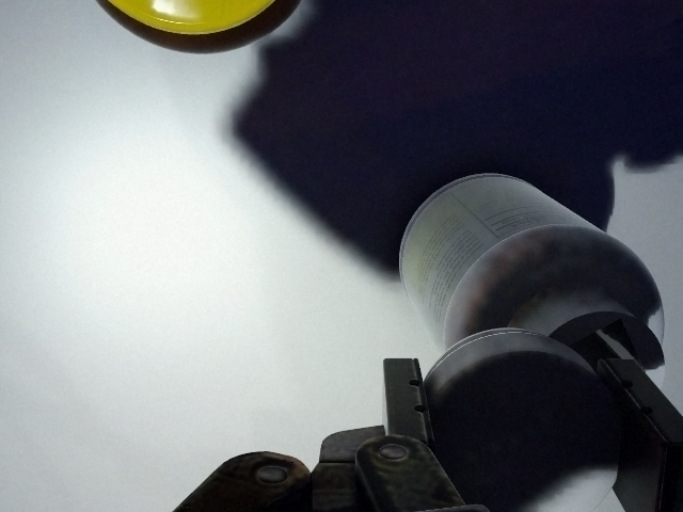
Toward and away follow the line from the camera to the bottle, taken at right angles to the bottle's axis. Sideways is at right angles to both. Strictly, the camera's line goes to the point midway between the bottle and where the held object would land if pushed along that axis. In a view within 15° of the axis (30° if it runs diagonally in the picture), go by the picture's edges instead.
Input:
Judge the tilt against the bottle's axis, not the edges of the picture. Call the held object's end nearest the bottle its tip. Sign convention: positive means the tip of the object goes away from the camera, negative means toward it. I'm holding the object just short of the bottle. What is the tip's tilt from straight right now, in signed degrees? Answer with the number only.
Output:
7
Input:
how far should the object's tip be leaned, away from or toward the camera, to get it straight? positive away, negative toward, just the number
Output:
-7°
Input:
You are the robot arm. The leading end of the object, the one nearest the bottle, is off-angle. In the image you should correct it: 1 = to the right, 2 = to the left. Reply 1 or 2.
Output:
2
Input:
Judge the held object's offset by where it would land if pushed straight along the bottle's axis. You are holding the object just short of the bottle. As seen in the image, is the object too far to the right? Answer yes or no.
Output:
No
